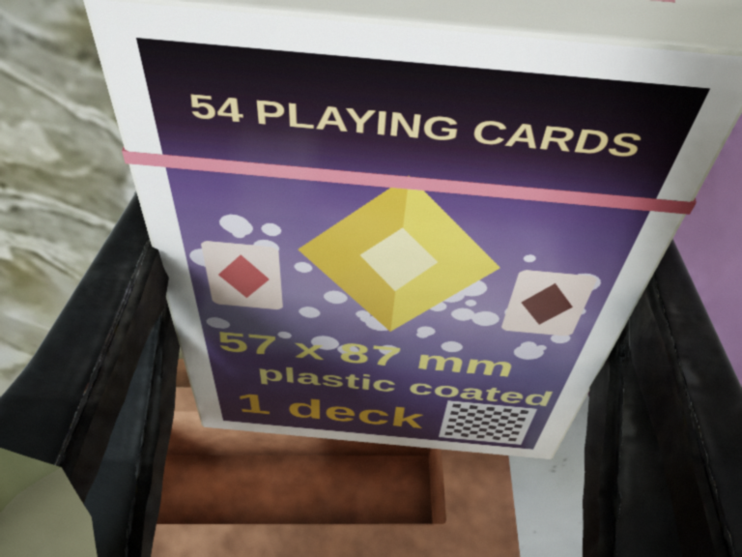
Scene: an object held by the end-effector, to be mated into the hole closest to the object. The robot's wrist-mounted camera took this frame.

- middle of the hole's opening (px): (286, 465)
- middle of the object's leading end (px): (380, 393)
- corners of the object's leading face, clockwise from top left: (220, 330), (549, 360), (552, 461), (200, 428)
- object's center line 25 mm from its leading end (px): (389, 320)
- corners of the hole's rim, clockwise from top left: (134, 411), (439, 413), (446, 523), (117, 524)
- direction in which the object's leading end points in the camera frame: [-0.04, 0.55, 0.83]
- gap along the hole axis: 34.5 mm
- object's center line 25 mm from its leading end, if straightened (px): (390, 316)

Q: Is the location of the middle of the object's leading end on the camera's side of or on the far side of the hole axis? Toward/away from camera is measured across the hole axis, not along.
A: camera's side

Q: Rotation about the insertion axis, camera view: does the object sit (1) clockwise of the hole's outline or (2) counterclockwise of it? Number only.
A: 1

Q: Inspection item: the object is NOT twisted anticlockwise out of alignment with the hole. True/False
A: True

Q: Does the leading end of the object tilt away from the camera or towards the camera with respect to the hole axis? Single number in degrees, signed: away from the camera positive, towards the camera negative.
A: 1

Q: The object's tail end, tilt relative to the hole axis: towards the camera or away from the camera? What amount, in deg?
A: 1° towards

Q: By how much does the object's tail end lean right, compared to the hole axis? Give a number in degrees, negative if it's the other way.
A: 0

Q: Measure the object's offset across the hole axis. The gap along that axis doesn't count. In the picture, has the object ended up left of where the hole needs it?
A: No

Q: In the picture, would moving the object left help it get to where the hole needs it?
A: Yes
